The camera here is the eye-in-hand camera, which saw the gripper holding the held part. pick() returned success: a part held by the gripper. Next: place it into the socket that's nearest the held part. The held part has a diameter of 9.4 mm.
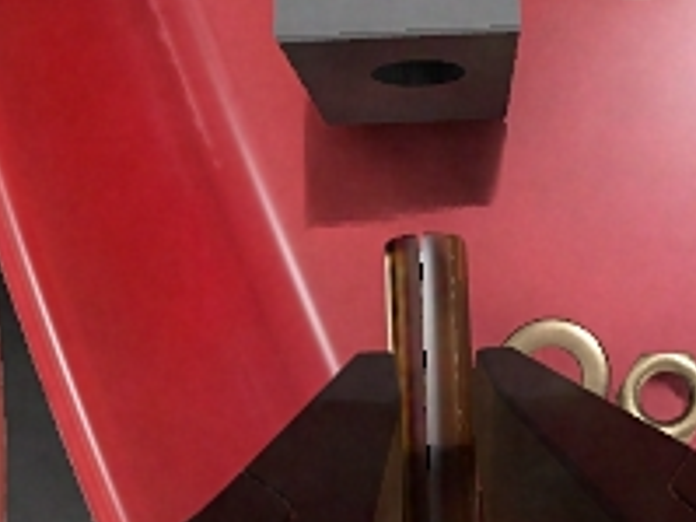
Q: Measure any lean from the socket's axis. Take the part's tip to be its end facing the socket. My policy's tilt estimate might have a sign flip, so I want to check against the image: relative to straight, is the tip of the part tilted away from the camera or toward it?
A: The tip is tilted away from the camera.
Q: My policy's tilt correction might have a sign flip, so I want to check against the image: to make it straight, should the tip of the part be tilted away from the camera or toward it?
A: The tip should be tilted toward the camera.
